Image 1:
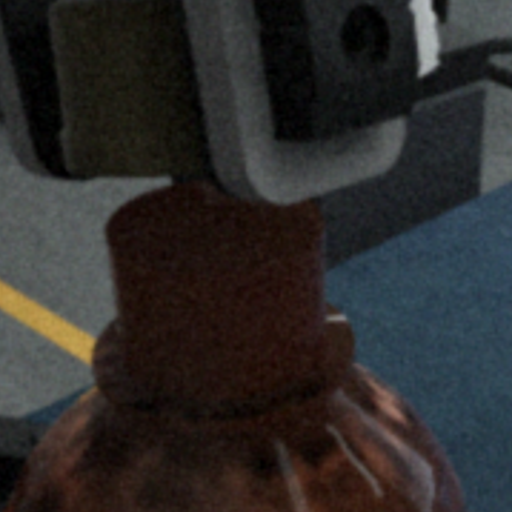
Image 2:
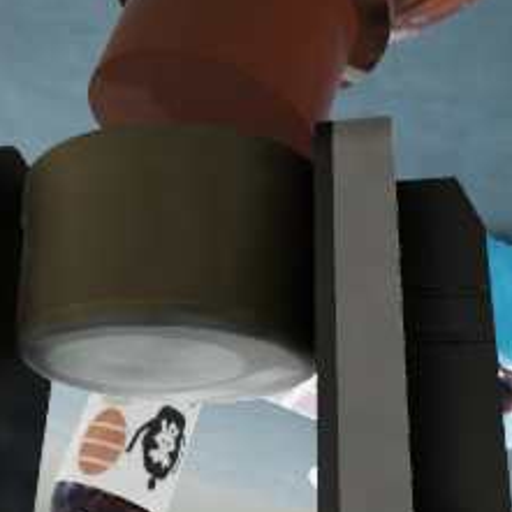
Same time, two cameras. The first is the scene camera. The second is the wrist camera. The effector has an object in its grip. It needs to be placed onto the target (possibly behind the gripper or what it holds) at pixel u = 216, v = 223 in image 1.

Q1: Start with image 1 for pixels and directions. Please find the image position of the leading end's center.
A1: [210, 155]
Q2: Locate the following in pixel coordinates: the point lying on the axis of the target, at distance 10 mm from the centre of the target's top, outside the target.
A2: [210, 144]
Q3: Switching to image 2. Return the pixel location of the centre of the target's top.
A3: [198, 129]
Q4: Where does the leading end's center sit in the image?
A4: [176, 196]
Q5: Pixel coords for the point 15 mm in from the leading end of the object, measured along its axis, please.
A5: [169, 337]
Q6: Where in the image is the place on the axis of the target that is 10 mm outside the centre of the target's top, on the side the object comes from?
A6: [168, 207]
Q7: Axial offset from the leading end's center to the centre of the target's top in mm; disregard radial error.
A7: 9 mm
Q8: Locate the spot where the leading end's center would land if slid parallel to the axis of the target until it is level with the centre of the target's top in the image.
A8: [202, 130]
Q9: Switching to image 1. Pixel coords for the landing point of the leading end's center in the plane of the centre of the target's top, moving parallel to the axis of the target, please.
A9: [215, 222]
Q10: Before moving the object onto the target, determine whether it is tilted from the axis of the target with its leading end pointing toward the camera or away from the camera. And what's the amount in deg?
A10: Toward, 16.5 degrees
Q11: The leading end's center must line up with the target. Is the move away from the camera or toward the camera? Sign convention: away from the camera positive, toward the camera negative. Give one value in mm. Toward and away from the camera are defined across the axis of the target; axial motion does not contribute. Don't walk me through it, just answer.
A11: 0
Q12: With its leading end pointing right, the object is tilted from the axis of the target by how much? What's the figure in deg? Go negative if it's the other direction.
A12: 2.7
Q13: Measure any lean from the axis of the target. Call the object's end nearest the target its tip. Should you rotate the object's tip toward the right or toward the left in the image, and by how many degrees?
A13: Toward the left, 2.7°
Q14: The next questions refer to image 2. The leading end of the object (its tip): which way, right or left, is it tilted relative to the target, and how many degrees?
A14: Left, 16.7°
